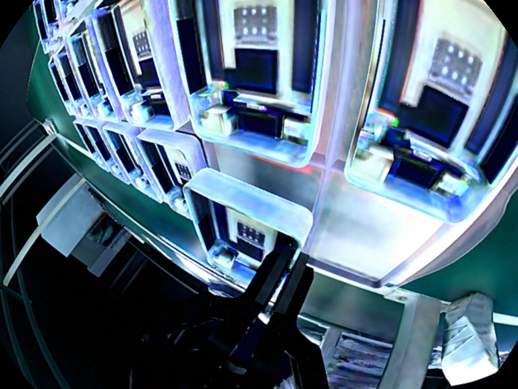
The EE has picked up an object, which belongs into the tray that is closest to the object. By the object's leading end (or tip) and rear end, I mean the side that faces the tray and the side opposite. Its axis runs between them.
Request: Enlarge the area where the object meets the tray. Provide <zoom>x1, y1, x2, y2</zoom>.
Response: <zoom>150, 40, 390, 280</zoom>
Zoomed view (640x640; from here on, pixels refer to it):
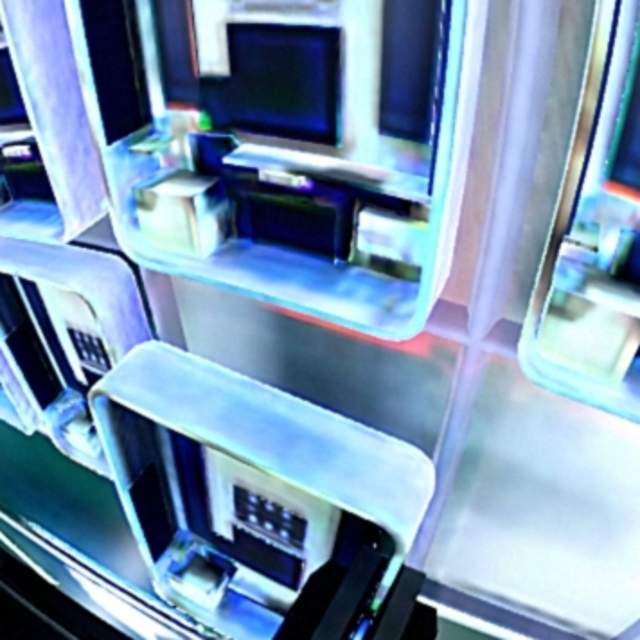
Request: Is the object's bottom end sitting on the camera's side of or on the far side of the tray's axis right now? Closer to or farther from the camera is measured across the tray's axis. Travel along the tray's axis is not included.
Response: Camera's side
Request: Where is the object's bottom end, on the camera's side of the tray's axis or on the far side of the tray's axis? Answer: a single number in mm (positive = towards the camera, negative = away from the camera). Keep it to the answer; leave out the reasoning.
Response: +5.7
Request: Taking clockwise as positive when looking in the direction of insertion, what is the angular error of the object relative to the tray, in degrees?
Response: 4.8°
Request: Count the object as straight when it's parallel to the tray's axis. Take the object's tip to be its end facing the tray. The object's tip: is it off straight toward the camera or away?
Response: Away, by 3.6°.
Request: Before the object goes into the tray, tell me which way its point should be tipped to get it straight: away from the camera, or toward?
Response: Toward
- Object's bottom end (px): (272, 526)
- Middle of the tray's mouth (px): (296, 454)
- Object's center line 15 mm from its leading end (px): (243, 570)
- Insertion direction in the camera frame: [0.47, -0.68, 0.56]
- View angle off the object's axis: 63.4 deg
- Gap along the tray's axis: 26.1 mm
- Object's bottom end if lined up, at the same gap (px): (252, 523)
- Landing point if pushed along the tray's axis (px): (316, 454)
